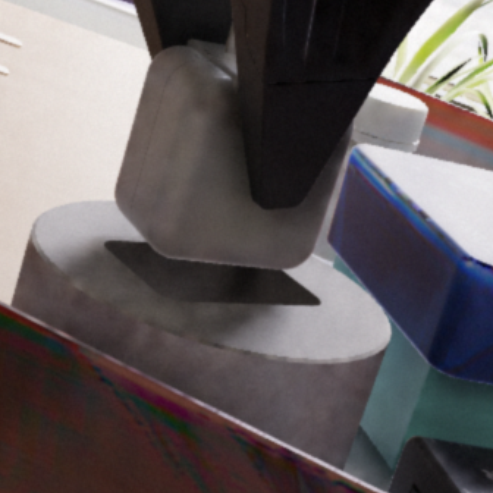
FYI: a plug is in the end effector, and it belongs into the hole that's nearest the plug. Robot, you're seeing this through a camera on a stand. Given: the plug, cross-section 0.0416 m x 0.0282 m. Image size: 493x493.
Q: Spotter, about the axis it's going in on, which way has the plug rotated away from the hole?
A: Clockwise
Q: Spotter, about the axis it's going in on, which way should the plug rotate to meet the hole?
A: Counterclockwise
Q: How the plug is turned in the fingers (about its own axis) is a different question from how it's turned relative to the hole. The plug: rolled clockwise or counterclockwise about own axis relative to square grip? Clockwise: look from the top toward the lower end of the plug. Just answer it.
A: Clockwise
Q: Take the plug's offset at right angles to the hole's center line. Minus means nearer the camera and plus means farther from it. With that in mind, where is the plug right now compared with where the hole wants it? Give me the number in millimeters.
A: +8 mm
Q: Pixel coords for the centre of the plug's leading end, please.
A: (206, 244)
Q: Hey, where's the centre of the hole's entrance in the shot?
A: (213, 272)
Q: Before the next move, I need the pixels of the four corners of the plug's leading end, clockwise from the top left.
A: (115, 213), (250, 229), (299, 276), (157, 261)
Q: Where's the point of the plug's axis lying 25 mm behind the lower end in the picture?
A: (237, 141)
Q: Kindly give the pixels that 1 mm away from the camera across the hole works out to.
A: 1.5
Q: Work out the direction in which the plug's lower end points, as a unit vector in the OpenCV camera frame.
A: [-0.27, 0.91, 0.32]
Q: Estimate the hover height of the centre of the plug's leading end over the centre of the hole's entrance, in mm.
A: 3 mm
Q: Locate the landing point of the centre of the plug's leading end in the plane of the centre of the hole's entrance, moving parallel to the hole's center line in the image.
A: (202, 258)
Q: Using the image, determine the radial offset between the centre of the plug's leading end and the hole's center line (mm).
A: 8 mm
